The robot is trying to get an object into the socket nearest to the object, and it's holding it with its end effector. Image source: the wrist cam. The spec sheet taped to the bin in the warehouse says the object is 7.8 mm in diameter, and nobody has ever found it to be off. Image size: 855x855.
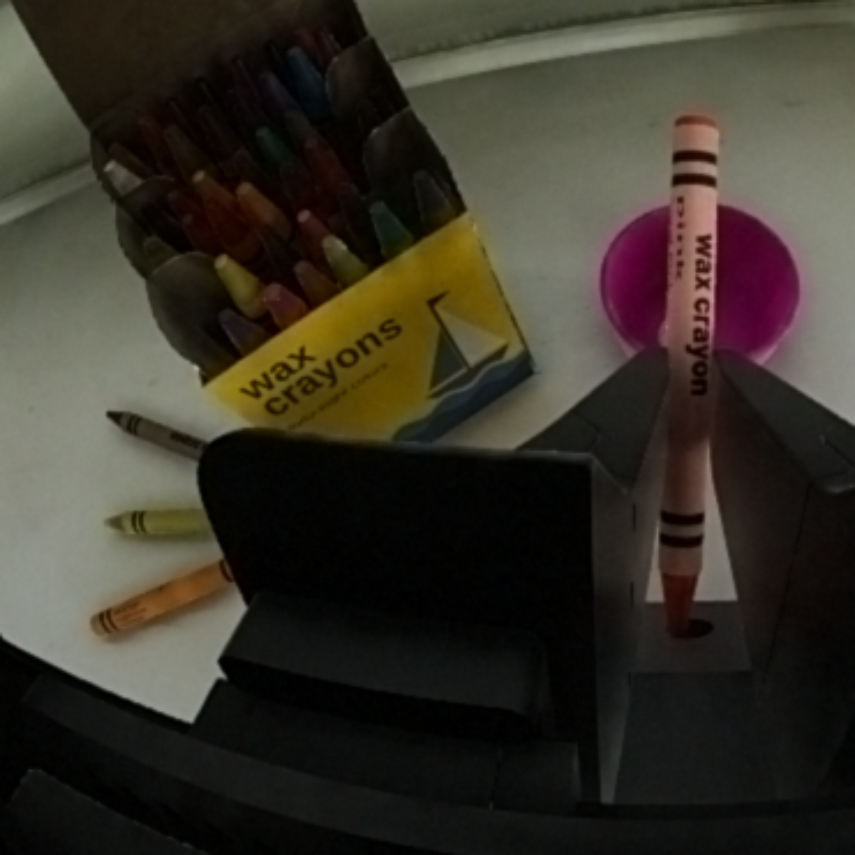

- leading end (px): [676, 633]
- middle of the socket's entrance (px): [689, 628]
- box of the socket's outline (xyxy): [665, 618, 713, 638]
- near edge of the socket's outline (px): [690, 638]
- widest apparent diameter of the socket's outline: 49 px
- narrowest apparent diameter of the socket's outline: 20 px
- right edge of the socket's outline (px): [713, 626]
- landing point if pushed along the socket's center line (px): [677, 640]
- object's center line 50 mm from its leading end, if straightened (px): [660, 362]
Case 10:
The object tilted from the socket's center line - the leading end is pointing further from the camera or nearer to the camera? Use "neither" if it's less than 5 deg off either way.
neither
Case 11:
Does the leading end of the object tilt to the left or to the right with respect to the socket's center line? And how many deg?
left, 5.3 deg
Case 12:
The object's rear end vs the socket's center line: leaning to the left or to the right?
right
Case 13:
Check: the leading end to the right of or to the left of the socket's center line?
left
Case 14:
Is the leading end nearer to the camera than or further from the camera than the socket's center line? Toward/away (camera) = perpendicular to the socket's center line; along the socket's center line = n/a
nearer
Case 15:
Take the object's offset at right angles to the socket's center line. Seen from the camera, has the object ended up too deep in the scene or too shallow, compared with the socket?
Too shallow
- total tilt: 5.4 deg
